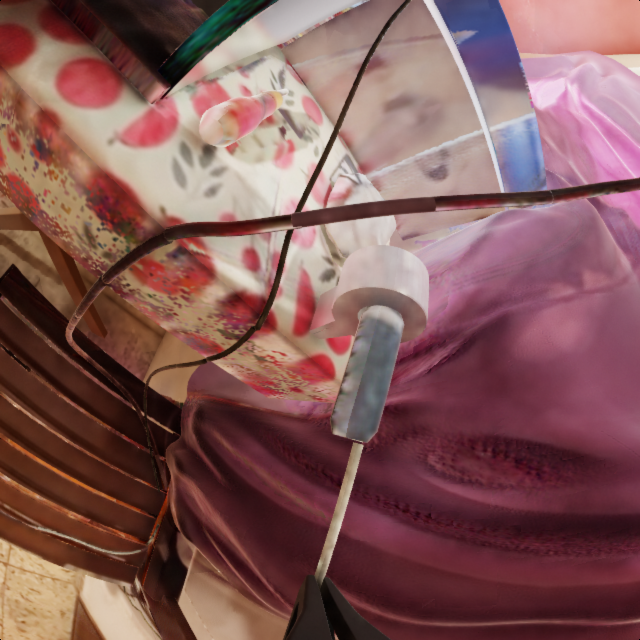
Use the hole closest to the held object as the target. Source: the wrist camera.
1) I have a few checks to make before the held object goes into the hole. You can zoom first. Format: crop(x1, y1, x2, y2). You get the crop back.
crop(260, 260, 540, 540)
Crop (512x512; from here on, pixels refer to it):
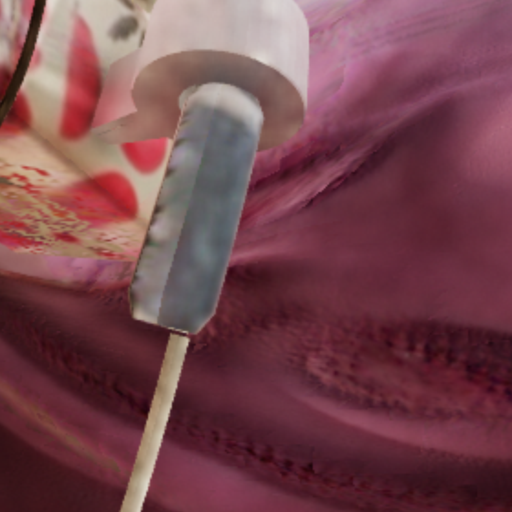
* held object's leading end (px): [227, 96]
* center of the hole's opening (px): [217, 108]
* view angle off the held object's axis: 65°
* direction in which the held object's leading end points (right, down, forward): [0.28, -0.89, 0.36]
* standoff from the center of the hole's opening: 2.9 mm
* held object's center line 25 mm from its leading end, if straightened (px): [215, 176]
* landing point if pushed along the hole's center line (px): [229, 87]

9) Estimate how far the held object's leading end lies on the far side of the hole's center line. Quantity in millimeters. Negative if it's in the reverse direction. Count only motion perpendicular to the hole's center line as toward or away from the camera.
-10.5

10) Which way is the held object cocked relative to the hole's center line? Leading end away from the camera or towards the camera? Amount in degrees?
11° towards

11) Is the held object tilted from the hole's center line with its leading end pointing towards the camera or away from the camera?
towards

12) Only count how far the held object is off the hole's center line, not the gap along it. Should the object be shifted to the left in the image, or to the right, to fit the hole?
It should be shifted to the left.

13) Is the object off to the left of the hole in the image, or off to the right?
It's off to the right.

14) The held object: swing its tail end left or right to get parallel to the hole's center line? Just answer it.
right
